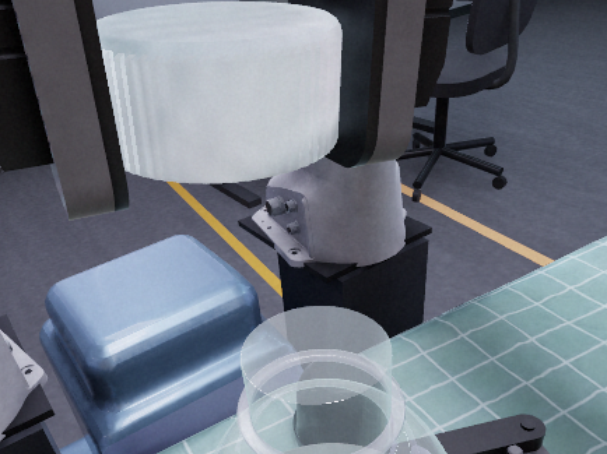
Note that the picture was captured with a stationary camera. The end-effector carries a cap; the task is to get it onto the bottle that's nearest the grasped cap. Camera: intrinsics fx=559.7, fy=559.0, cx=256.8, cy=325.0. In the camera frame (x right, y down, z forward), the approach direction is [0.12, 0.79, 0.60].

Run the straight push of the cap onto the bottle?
Not yet. Tilt the cap's back end 6° left, pivoting on its lower end. Shift the cap 0.010 m right. Then guide it straight on.
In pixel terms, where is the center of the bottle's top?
(314, 349)
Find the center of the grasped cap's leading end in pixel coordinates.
(220, 137)
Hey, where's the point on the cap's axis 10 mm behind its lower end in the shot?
(214, 54)
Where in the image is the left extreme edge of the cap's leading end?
(103, 142)
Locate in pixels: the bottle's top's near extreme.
(324, 404)
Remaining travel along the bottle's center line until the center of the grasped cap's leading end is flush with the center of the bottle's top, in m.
0.038 m
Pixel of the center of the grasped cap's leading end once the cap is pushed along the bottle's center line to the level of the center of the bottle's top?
(256, 358)
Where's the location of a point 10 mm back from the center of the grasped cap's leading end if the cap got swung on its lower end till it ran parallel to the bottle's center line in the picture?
(206, 55)
